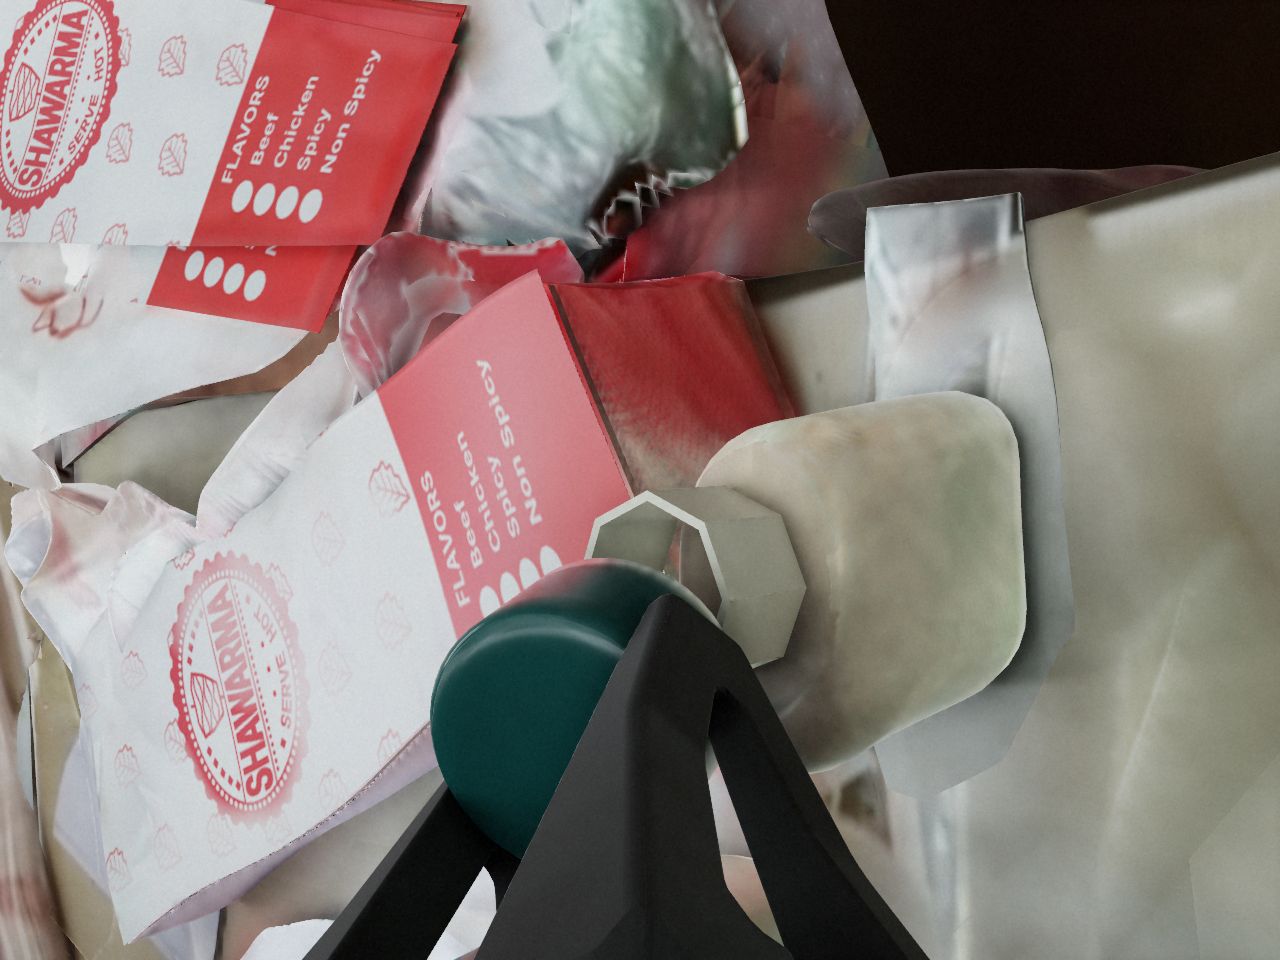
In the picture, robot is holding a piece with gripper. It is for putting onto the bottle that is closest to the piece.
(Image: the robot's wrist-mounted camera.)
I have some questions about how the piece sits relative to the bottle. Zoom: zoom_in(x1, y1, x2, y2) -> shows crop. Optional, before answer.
zoom_in(320, 290, 940, 910)
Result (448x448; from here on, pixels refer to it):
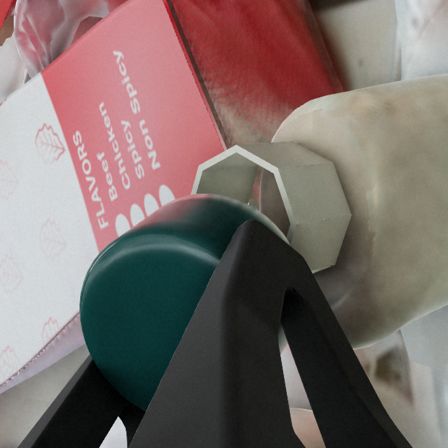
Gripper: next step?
Tilt the piece's rear end 15 degrees toward the top of the picture and 19 degrees away from the viewer, pivoting on its leading end. Shift the piece 1.1 cm toward the top of the picture and 0.1 cm away from the viewer. Then guide it straight on.
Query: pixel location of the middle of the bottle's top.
[237, 219]
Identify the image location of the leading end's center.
[214, 283]
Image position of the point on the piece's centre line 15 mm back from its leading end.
[184, 314]
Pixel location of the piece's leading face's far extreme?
[137, 304]
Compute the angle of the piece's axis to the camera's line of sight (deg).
31
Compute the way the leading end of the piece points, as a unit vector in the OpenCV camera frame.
[0.34, -0.22, 0.91]
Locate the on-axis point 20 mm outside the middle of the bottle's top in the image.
[165, 230]
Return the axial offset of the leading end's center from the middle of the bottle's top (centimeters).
1.1
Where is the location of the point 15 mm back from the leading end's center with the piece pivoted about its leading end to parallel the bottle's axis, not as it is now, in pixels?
[157, 295]
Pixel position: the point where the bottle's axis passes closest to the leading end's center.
[199, 225]
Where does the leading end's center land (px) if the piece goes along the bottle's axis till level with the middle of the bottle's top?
[253, 274]
